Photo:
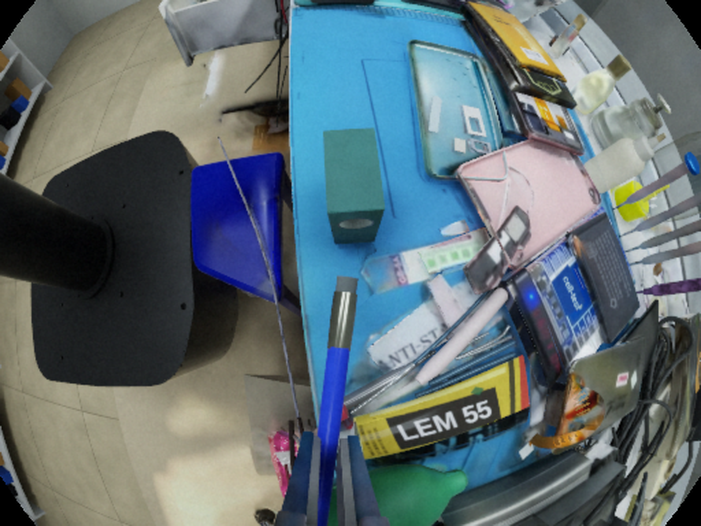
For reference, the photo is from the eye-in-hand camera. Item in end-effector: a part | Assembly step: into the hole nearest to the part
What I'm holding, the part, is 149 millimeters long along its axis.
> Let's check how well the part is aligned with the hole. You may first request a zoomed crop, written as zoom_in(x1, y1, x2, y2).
zoom_in(180, 120, 450, 390)
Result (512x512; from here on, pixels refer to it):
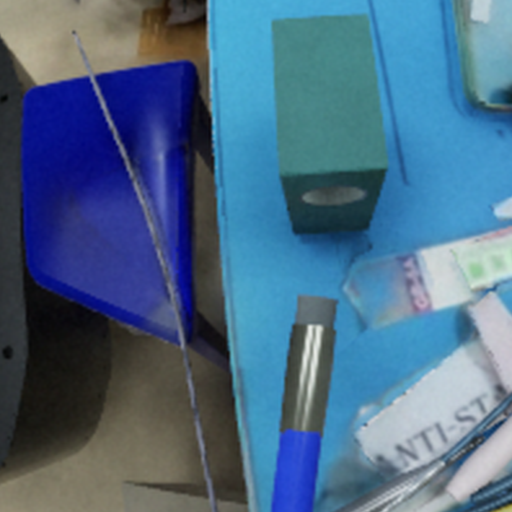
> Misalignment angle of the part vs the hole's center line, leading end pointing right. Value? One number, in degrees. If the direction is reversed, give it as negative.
11.2
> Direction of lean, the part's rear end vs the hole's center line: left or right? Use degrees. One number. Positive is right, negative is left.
-11.2
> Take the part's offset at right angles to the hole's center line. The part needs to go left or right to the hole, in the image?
Right
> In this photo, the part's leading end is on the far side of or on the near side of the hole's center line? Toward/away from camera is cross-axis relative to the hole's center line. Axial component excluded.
near side
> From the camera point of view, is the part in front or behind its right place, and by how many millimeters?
In front, 17.4 mm
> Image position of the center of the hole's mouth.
[333, 196]
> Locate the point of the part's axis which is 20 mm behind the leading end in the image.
[306, 395]
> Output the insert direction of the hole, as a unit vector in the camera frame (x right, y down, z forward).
[-0.08, -0.98, 0.17]
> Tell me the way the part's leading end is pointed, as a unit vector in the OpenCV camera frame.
[0.12, -0.98, 0.18]
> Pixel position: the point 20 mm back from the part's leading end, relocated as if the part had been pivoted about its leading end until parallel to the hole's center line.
[325, 395]
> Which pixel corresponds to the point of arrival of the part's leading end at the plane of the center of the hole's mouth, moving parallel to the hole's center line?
[308, 173]
